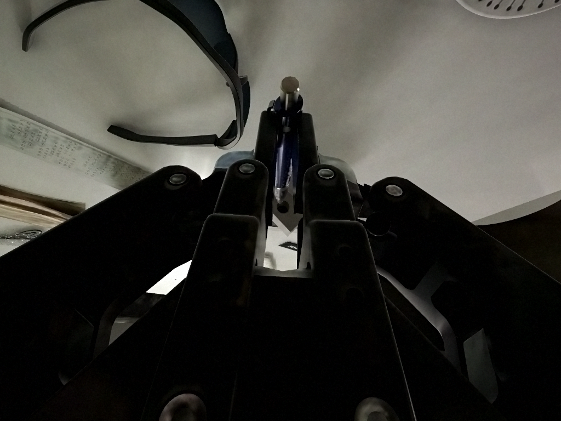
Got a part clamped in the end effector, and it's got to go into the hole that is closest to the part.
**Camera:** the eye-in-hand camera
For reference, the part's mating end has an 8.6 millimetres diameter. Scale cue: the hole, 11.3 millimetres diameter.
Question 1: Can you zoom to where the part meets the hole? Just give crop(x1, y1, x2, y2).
crop(220, 150, 320, 250)
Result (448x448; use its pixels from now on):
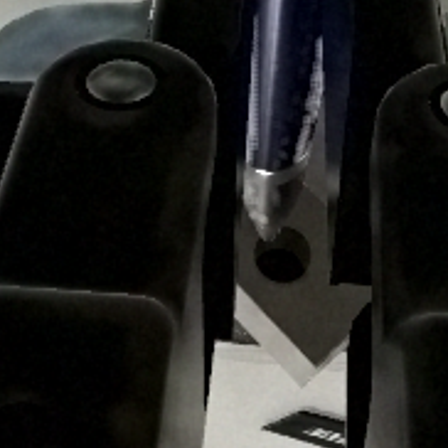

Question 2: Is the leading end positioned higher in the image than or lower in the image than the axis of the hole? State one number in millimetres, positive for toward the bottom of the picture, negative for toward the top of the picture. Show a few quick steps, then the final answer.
Leading end at (266, 236), hole at (282, 254)
Gap along the axis ≈ 15.7 mm
Pushed straight in, it lands at (264, 252)
Its miss has a component of 1.6 px toward the top of the picture
Scale that way ≈ 4.95 px/mm
Offset = 1.6 / 4.95 = 0.3 mm
Answer: -0.3

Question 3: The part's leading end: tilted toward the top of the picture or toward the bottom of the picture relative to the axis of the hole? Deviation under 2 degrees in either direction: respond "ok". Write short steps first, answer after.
Leading end at (266, 236)
50 mm back along its center line: (274, 145)
If it were straight, that would be at (277, 165)
The difference has a component of 19.9 px toward the top of the picture
At about 6.57 px/mm, that's 19.9 / 6.57 = 3.0 mm
Its back end leans asin(3.0 / 50) = 3° that way, so its leading end points toward the bottom of the picture
Answer: down

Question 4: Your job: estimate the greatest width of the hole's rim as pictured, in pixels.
57 px

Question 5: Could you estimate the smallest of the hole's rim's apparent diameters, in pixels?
56 px

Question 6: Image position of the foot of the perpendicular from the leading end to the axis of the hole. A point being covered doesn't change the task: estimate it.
(286, 238)
